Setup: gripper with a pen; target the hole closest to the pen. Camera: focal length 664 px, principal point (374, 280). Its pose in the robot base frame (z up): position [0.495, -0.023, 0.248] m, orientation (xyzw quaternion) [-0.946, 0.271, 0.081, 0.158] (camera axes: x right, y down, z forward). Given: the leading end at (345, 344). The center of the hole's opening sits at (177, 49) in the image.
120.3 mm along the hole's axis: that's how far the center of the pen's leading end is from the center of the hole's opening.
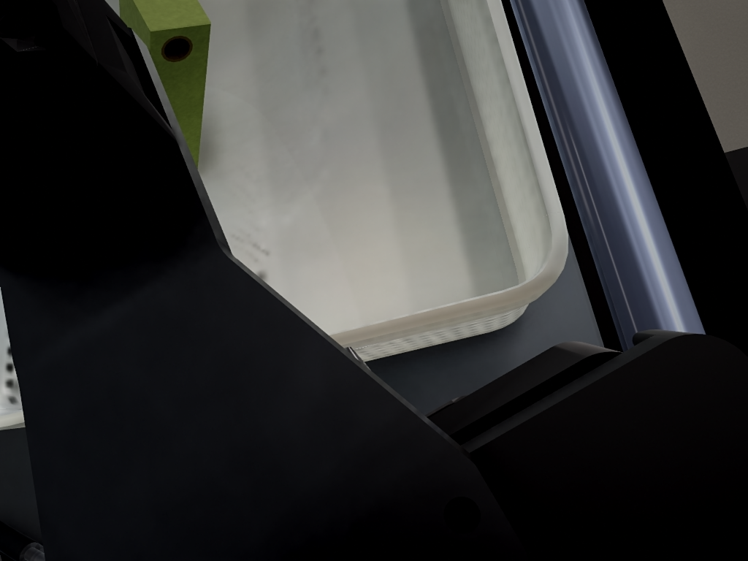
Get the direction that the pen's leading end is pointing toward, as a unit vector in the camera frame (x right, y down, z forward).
[-0.46, -0.81, 0.35]

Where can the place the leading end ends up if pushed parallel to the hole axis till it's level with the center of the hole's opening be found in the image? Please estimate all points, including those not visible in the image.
(175, 44)

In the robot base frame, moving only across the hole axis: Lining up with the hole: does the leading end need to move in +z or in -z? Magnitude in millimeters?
-z, 2 mm

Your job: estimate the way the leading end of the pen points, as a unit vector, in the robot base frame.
[0.02, 1.00, -0.01]

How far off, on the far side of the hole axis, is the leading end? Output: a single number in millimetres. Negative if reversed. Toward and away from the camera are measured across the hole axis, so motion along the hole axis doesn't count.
-2

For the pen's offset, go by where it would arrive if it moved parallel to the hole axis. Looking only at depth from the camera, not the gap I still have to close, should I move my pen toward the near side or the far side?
Toward the far side.

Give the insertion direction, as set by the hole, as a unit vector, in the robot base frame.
[0.00, 1.00, 0.00]
